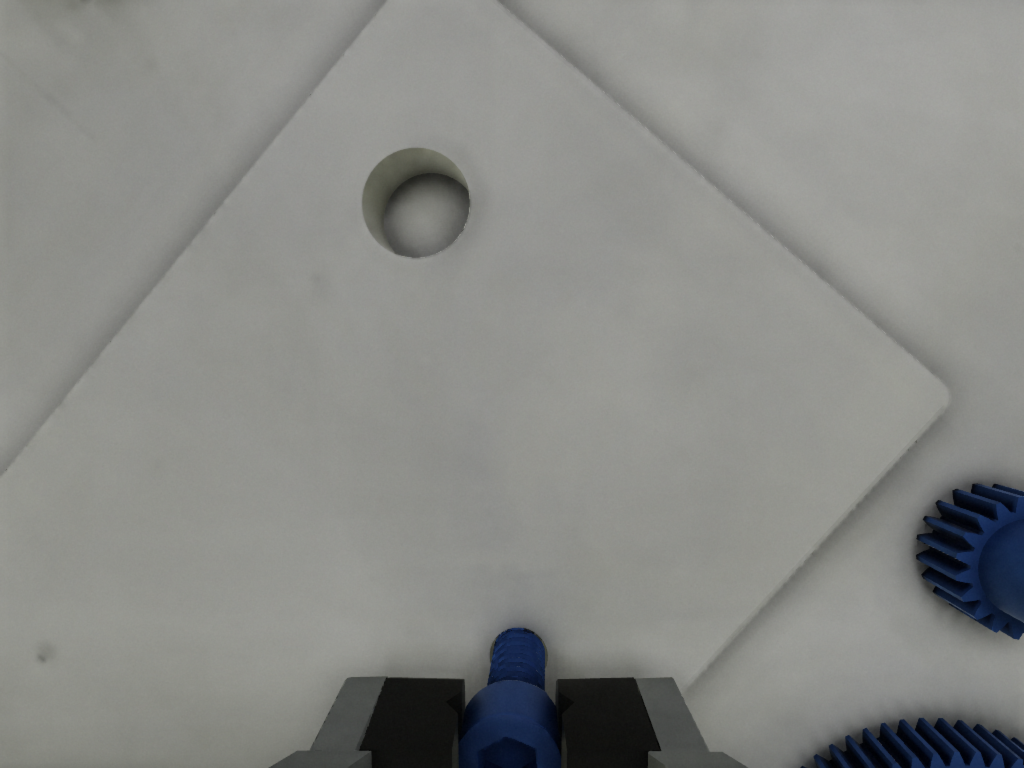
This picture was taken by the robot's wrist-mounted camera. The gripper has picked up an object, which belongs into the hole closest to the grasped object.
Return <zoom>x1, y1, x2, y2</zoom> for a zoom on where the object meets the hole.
<zoom>430, 548, 650, 768</zoom>
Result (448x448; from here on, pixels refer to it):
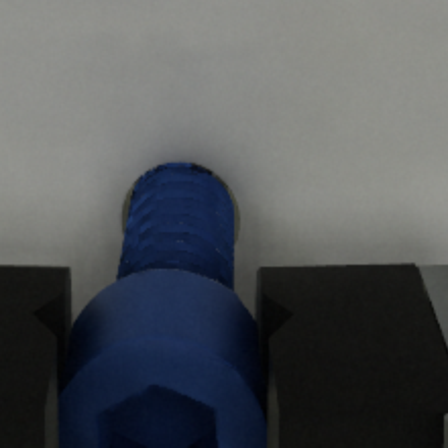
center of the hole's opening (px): (180, 221)
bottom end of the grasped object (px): (181, 211)
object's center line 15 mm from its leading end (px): (171, 318)
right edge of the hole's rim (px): (238, 227)
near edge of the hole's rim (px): (185, 163)
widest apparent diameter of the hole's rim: 117 px
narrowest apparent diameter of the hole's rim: 113 px
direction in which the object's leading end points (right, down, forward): [0.06, -0.06, 1.00]
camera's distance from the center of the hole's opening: 11.1 cm
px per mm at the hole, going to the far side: 12.7
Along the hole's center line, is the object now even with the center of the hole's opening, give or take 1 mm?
yes
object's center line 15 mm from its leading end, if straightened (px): (172, 313)
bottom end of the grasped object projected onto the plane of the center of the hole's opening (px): (182, 209)
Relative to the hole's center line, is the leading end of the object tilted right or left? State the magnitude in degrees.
0°
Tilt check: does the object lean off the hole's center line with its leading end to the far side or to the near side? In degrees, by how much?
1° to the near side
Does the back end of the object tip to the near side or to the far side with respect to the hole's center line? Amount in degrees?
1° to the far side
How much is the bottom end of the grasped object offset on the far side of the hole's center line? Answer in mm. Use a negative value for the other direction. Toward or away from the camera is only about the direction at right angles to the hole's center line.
-0.9
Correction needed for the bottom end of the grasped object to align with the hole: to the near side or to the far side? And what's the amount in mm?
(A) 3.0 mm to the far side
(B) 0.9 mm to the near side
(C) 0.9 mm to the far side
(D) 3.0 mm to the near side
C
